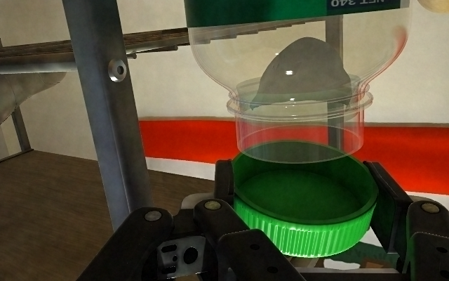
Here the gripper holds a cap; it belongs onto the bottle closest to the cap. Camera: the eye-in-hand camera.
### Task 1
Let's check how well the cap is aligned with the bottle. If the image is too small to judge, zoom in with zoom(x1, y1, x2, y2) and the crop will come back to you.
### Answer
zoom(179, 11, 449, 281)
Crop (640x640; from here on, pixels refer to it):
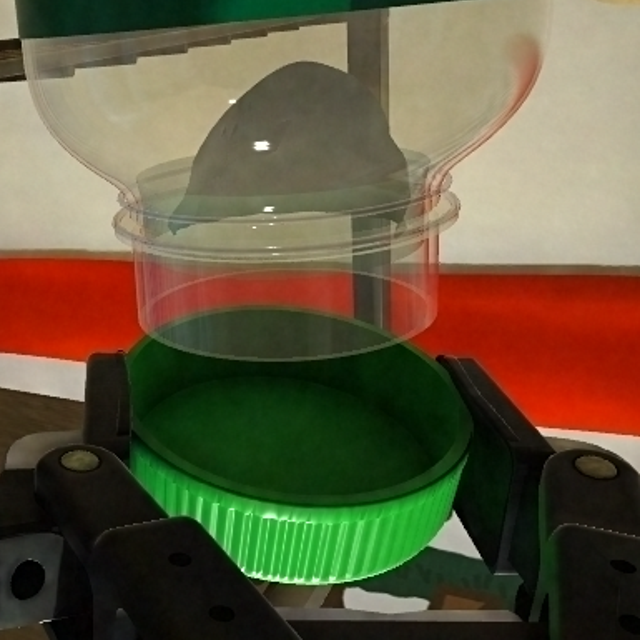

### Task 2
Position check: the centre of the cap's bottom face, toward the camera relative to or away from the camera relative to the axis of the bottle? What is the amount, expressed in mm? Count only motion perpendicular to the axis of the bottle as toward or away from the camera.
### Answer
toward, 7 mm

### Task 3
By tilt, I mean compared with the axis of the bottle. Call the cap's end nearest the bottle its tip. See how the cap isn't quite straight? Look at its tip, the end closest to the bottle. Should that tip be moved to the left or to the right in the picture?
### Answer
Left

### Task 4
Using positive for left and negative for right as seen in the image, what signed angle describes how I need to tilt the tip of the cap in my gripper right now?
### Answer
7.8°

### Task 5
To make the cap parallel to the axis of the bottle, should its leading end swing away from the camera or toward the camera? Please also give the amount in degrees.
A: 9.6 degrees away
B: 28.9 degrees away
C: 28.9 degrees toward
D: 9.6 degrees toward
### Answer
A

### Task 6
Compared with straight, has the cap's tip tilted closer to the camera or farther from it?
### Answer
Closer to the camera.
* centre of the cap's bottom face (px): (288, 387)
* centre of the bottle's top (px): (283, 308)
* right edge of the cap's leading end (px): (471, 404)
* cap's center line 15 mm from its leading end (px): (280, 458)
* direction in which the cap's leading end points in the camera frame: [0.01, -0.88, -0.48]
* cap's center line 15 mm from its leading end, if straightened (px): (292, 467)
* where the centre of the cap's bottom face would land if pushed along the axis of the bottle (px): (286, 322)
